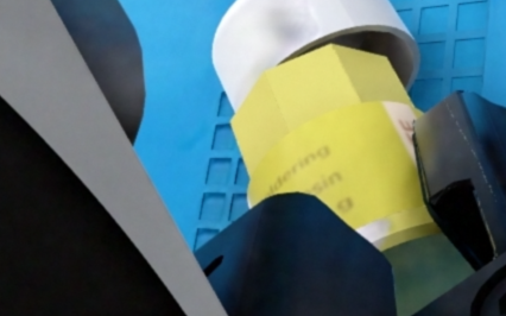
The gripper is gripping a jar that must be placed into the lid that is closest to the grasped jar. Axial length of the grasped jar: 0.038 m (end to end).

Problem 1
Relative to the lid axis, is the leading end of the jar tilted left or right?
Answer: right

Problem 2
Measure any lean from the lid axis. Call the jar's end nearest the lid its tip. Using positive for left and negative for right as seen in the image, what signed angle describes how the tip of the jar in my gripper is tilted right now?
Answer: -2.7°

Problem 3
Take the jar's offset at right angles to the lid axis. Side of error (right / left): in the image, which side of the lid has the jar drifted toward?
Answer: Left

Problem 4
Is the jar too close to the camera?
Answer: Yes.

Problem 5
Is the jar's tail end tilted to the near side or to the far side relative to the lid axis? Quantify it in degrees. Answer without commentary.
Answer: 6.3° to the near side
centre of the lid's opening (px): [334, 94]
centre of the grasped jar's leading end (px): [316, 109]
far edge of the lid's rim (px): [354, 134]
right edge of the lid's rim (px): [412, 52]
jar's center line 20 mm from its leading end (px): [356, 199]
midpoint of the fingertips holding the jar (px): [370, 197]
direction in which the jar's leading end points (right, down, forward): [-0.34, -0.71, 0.62]
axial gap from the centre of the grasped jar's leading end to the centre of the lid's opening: 2.8 mm
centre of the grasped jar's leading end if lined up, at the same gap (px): [340, 106]
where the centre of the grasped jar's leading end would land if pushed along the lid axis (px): [309, 97]
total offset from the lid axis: 5.0 mm
